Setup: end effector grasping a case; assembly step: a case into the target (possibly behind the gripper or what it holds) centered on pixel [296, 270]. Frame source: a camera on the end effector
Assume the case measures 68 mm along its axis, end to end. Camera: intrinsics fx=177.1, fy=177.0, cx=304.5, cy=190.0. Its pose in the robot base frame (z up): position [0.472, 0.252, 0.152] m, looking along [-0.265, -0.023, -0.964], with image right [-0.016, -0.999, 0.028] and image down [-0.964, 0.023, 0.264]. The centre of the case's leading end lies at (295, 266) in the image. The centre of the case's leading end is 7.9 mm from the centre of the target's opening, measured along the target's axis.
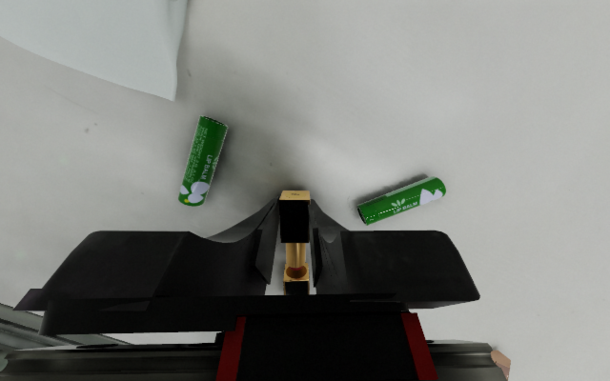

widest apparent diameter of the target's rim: 21 px
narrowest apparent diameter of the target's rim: 15 px
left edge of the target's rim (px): (285, 271)
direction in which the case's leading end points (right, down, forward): [-0.01, 0.95, 0.30]
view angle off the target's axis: 50°
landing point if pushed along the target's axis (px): (296, 273)
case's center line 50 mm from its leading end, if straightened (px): (294, 214)
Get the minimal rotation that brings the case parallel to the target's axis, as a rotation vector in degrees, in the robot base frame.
[0, 2, 1]
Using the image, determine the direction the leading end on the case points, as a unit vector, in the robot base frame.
[-1.00, 0.02, -0.04]
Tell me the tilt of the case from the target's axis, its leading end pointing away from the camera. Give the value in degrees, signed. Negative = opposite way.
+2
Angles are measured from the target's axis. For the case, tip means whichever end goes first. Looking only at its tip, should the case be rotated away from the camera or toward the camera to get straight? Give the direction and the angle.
Toward the camera, 2°
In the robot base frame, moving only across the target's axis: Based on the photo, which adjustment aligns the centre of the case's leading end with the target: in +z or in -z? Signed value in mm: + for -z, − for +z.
+3.1
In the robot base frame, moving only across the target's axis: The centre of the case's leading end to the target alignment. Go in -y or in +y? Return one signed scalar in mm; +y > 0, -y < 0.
-0.2
